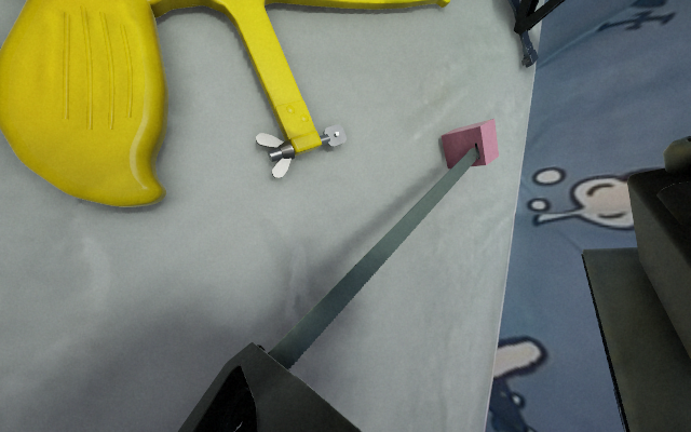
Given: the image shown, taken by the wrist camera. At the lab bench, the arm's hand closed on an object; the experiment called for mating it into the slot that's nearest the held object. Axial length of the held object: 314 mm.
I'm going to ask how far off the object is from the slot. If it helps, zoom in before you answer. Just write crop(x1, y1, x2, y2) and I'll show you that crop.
crop(410, 110, 520, 220)
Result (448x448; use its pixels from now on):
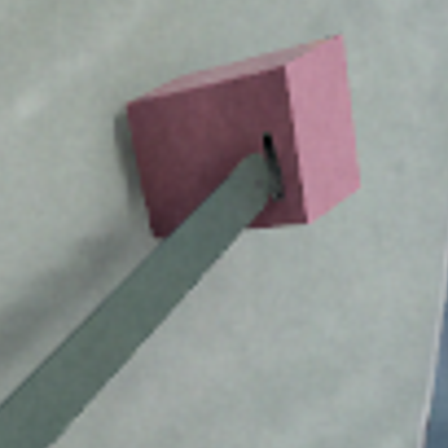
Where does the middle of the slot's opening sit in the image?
[273, 166]
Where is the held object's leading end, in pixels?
[267, 171]
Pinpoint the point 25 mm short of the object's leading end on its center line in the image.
[218, 223]
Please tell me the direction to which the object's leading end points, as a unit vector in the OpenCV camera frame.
[0.68, -0.55, 0.49]
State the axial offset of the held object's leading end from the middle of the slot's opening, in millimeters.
2.7
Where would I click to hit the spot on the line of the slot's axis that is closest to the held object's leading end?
[267, 170]
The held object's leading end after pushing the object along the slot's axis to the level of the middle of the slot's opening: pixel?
[274, 166]
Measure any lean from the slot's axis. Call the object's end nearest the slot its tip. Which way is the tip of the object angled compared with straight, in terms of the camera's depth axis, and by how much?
Away from the camera, 4.3°
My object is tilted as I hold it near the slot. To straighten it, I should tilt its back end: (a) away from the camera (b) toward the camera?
a
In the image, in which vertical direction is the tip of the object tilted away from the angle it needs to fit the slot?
Up
